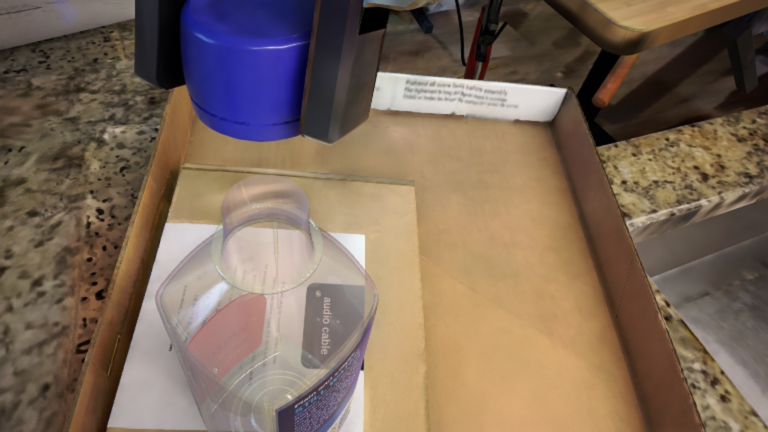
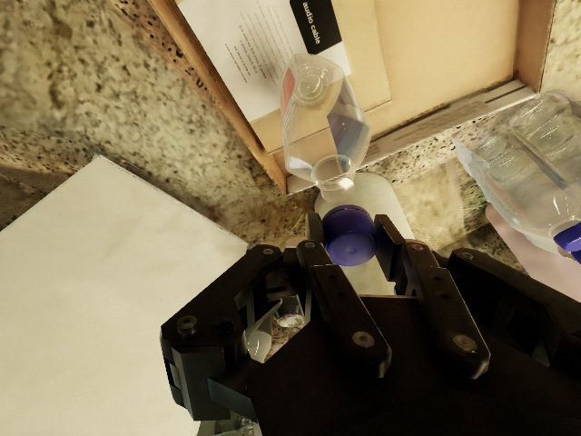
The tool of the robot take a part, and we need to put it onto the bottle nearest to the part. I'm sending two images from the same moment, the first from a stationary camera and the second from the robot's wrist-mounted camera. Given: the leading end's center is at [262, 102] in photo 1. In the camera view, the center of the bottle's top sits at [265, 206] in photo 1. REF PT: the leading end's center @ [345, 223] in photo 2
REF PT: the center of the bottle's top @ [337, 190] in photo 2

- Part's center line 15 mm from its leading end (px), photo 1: [259, 39]
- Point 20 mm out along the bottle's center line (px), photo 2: [343, 211]
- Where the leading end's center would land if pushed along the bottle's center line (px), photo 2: [336, 187]
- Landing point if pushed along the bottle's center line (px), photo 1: [267, 196]

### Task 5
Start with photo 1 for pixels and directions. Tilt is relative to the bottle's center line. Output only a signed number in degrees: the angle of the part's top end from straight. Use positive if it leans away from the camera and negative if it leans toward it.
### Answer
8

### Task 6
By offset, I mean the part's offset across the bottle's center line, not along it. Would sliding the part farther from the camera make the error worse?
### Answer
Yes

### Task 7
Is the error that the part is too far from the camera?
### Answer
Yes

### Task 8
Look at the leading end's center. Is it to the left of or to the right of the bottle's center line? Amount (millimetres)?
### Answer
0.6 mm right
